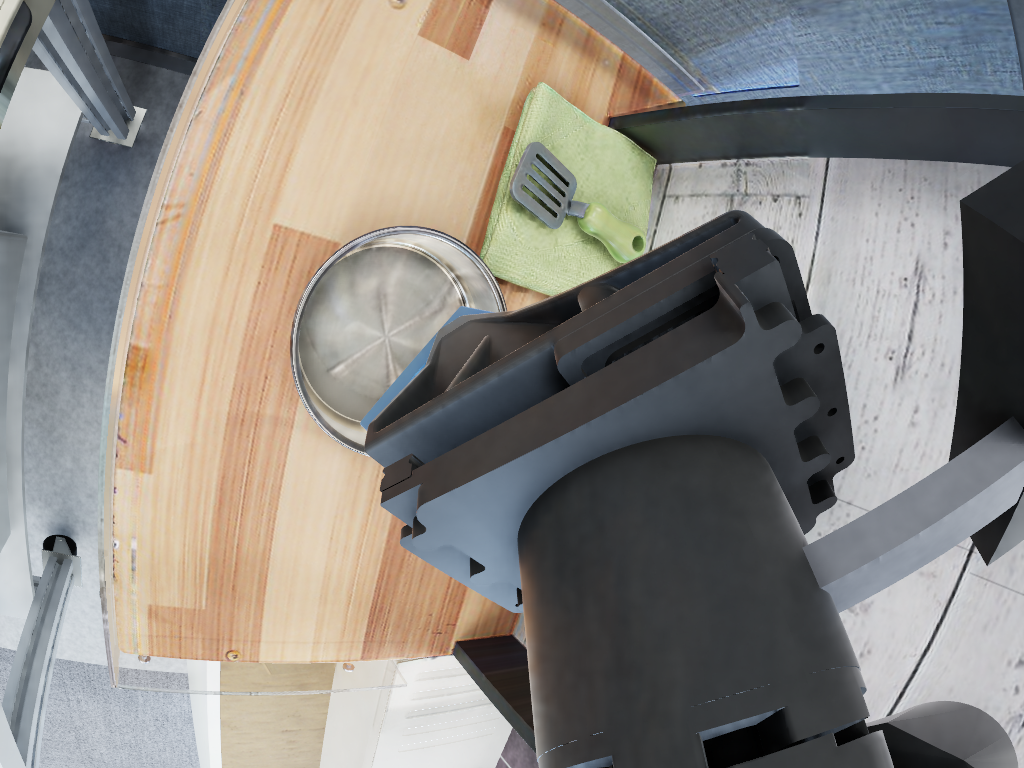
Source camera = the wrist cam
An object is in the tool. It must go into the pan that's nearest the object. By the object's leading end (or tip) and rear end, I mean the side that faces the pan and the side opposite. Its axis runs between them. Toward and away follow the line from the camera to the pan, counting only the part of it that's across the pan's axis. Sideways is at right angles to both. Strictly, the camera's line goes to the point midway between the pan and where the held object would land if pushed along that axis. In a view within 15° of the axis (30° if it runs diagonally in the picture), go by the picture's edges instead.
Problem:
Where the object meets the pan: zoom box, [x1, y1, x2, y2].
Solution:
[140, 30, 680, 570]
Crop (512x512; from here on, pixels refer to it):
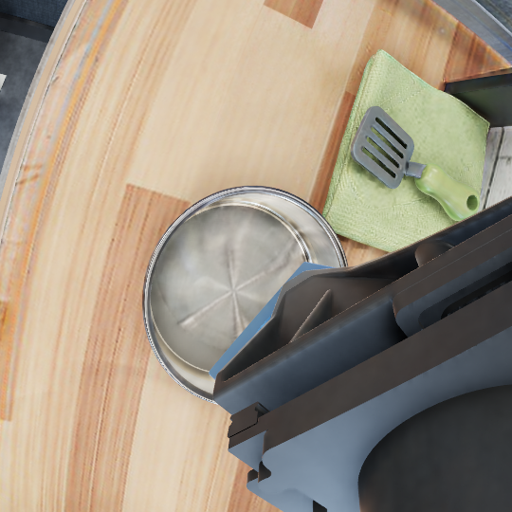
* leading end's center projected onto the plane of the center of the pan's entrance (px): (263, 329)

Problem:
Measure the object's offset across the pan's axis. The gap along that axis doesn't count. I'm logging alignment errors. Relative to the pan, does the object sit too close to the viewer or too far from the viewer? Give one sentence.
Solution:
It sits too far from the viewer.

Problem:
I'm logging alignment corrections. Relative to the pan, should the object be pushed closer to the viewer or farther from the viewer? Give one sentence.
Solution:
It should be pushed closer to the viewer.
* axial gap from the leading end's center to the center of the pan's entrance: 18 mm
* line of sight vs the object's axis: 29°
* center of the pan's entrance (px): (255, 299)
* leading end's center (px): (279, 338)
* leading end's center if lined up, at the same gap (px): (271, 306)
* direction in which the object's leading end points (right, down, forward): [-0.56, -0.22, 0.80]

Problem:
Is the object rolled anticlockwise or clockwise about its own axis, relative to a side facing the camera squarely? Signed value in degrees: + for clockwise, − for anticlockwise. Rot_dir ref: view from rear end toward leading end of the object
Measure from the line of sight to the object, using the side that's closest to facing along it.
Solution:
15
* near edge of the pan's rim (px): (161, 251)

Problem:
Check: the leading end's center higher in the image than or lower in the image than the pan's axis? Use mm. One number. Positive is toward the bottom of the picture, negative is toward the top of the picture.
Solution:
10

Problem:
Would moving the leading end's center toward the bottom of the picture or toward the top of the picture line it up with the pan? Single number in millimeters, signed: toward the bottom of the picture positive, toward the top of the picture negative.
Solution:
-10
